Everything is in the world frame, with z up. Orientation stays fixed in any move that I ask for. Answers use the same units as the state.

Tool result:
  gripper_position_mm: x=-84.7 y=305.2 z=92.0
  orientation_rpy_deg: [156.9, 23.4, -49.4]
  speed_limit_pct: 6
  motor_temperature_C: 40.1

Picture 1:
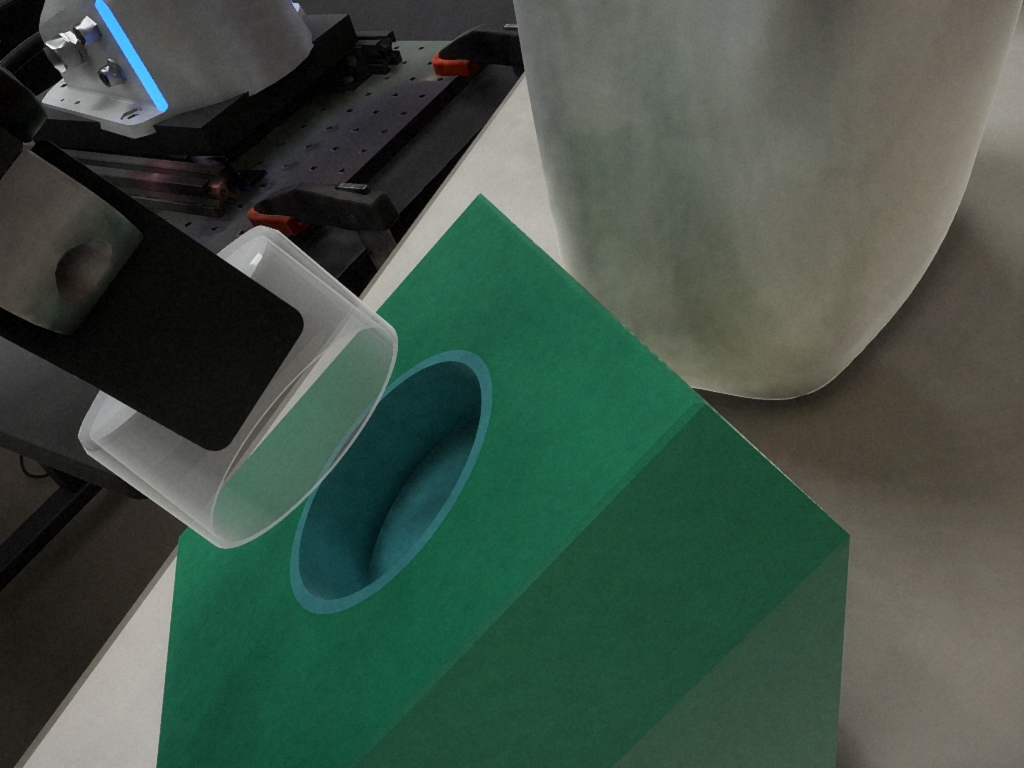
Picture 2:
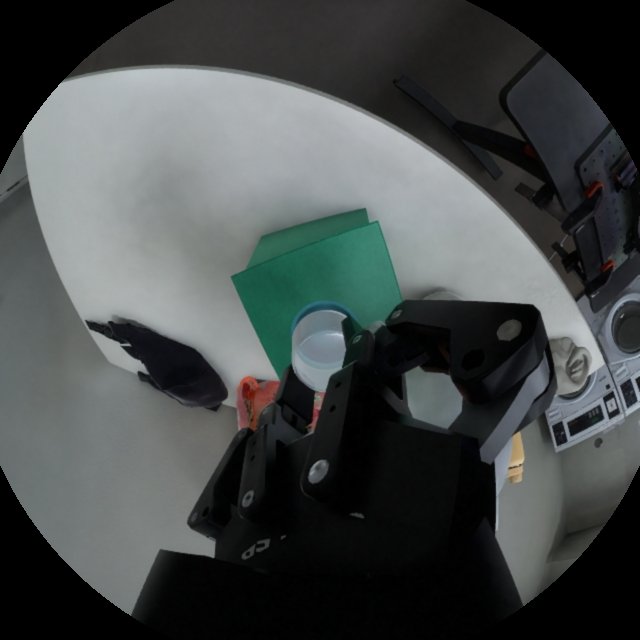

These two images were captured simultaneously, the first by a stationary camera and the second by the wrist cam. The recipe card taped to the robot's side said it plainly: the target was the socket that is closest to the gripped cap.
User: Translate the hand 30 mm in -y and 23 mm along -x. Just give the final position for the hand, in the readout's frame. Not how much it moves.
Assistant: x=-107.7 y=275.2 z=92.0
